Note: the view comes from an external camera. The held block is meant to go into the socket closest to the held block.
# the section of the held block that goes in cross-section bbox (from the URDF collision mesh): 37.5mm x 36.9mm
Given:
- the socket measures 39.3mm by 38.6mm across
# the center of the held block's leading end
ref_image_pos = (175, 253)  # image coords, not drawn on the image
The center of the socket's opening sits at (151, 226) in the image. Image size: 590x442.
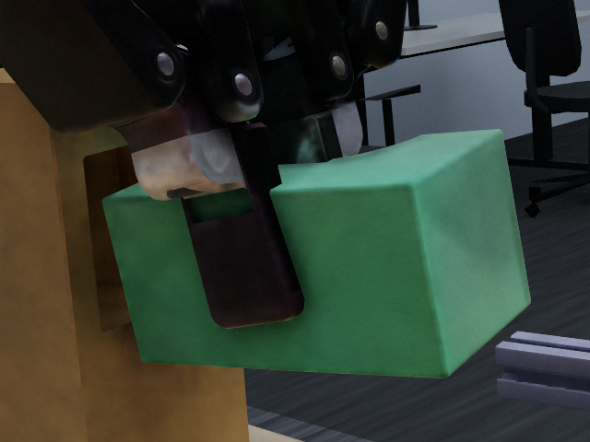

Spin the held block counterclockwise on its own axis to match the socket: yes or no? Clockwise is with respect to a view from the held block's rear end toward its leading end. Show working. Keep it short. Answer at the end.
Across its leading end, its midline runs from (156, 173) to (193, 330)
Matched to the socket, that would run from (161, 171) to (188, 333)
So it's rolled about 6° counterclockwise
Final answer: No
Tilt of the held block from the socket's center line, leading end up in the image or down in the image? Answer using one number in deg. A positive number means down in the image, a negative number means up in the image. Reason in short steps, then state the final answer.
Leading end at (175, 253)
50 mm back along its center line: (366, 251)
If it were straight, that would be at (371, 273)
The difference has a component of 21.4 px up in the image
At about 5.03 px/mm, that's 21.4 / 5.03 = 4.3 mm
Its rear end leans asin(4.3 / 50) = 5° that way, so its leading end points down in the image
Final answer: 5
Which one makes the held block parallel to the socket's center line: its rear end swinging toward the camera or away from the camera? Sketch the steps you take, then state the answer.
If it were straight, the held block would be seen about 51° from end-on
It's seen about 49° from end-on
Its rear end leans 51 - 49 = 2° toward the camera, so its leading end points away from the camera
Final answer: Away
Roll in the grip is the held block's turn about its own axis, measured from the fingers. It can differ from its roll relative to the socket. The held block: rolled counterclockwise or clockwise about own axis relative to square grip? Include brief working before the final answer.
Across its leading end, its midline runs from (156, 173) to (193, 330)
Square in the fingers, that would run from (163, 171) to (187, 333)
So it's rolled about 7° counterclockwise
Final answer: Counterclockwise
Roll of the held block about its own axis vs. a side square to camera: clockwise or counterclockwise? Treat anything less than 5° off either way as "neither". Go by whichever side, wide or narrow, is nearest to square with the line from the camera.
Counterclockwise
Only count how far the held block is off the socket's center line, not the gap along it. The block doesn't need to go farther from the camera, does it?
No, it doesn't.
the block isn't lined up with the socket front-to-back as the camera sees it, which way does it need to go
forward, toward the camera
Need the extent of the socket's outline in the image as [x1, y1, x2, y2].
[82, 126, 212, 334]
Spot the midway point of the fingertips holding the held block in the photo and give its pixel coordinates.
(297, 306)
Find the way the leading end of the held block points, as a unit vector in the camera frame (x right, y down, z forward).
[-0.81, 0.02, 0.59]
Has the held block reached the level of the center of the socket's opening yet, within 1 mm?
No
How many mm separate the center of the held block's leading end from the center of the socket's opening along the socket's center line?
6.8 mm
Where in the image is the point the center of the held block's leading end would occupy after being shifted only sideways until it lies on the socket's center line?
(175, 228)
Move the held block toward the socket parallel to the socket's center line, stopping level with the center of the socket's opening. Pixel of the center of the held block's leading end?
(151, 250)
